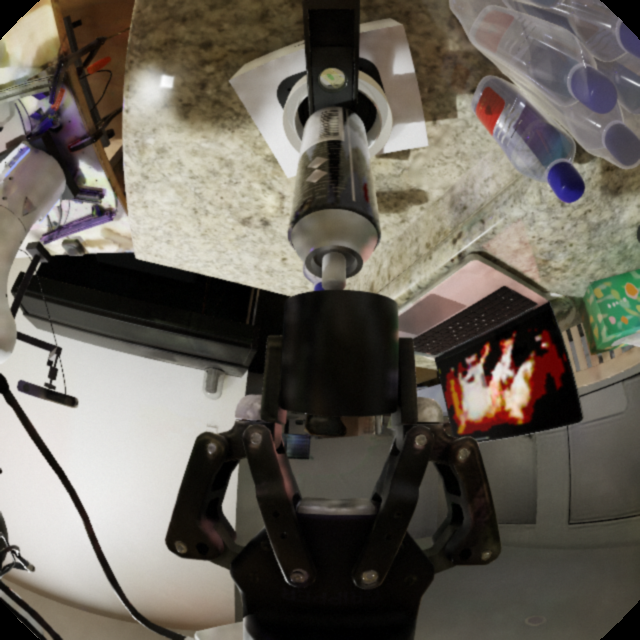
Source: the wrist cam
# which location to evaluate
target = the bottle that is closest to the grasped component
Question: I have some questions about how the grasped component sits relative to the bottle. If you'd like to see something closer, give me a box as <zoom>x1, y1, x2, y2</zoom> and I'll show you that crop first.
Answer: <zoom>240, 270, 410, 440</zoom>
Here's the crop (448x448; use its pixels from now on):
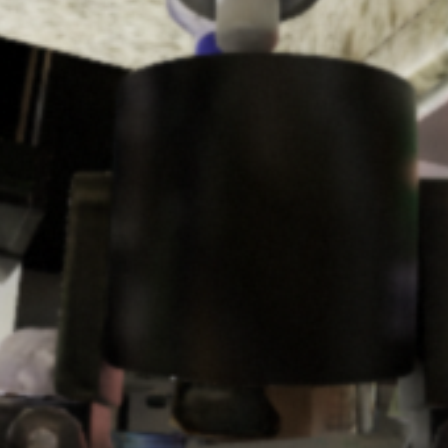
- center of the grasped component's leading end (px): (267, 96)
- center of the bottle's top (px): (246, 44)
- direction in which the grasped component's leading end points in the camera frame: [0.04, -0.98, 0.20]
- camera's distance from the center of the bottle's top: 14.4 cm
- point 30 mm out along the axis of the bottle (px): (243, 196)
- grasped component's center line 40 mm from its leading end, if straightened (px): (264, 326)
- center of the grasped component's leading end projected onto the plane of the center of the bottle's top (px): (267, 33)
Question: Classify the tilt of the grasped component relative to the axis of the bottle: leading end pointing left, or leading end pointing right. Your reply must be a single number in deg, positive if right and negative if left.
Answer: 1
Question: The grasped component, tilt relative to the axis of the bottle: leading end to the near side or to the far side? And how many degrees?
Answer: near side, 14°
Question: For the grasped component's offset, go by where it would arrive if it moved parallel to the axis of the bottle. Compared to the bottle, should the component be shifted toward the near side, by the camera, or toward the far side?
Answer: Toward the far side, 3.9 mm.
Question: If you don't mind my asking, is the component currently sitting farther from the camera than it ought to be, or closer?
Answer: closer
